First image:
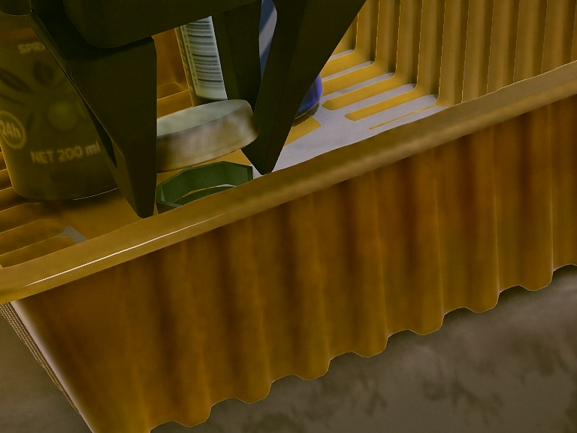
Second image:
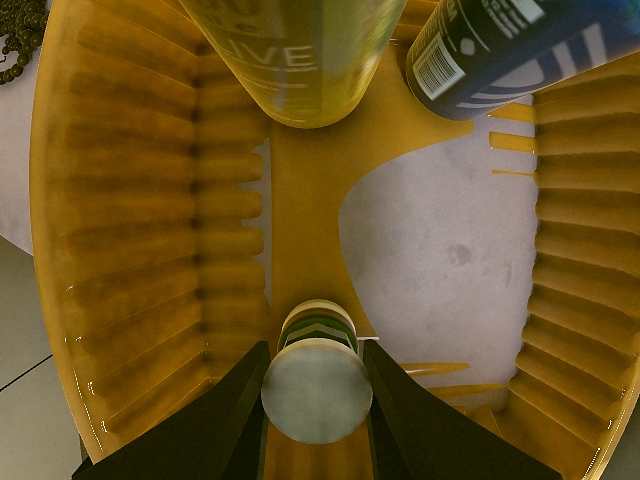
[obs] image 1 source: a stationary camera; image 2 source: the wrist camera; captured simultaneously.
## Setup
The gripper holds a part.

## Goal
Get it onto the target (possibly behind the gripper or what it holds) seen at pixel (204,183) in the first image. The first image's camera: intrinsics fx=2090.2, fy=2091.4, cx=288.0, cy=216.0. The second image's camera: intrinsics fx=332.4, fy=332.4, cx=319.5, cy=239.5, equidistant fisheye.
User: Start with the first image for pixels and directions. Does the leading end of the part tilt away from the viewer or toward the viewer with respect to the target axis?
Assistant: Toward

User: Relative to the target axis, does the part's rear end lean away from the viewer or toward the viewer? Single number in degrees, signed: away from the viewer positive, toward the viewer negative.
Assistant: 11

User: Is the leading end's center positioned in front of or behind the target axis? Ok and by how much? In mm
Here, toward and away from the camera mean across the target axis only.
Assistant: In front, 2 mm

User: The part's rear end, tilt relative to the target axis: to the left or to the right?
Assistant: Left

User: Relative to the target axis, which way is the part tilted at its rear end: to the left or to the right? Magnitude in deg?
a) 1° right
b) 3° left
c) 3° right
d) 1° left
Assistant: b

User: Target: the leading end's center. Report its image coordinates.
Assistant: (198, 152)

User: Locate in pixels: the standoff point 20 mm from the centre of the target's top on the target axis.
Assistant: (187, 112)

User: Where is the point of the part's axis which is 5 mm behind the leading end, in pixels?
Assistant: (192, 133)

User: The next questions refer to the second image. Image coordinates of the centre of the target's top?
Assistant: (318, 366)

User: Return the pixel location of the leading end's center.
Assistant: (317, 387)

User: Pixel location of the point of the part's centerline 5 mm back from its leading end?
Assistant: (316, 393)

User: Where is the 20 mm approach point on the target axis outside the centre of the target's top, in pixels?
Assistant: (317, 400)

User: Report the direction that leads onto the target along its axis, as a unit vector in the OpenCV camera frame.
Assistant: [0.00, -0.12, 0.99]

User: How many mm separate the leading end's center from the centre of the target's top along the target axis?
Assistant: 10 mm

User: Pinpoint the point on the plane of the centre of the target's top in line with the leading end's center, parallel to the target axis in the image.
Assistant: (317, 372)

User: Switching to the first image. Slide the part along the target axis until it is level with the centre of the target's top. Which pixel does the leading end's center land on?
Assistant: (206, 186)
